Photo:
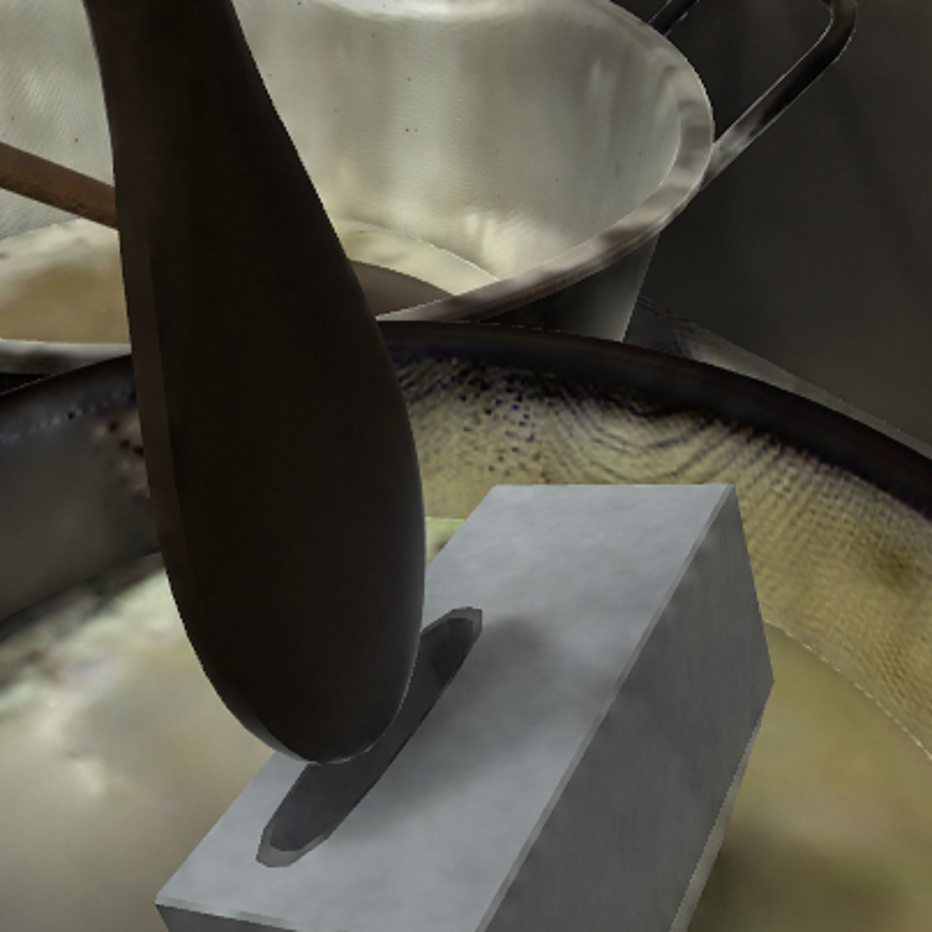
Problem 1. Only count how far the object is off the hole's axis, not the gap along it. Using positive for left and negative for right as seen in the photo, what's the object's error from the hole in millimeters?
+1.2 mm

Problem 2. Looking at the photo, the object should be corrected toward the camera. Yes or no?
No

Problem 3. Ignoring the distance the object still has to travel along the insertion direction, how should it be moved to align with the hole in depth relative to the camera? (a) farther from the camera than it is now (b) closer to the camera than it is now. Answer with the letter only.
a

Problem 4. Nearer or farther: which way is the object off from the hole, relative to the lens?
Nearer

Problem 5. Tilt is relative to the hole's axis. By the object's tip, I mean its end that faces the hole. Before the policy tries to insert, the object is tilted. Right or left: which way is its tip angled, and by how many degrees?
Left, 3 degrees

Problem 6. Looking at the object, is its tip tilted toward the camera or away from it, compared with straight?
away

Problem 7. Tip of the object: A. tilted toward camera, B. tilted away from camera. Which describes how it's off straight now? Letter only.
B

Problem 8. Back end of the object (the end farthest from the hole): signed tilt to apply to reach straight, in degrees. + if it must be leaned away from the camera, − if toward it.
3°
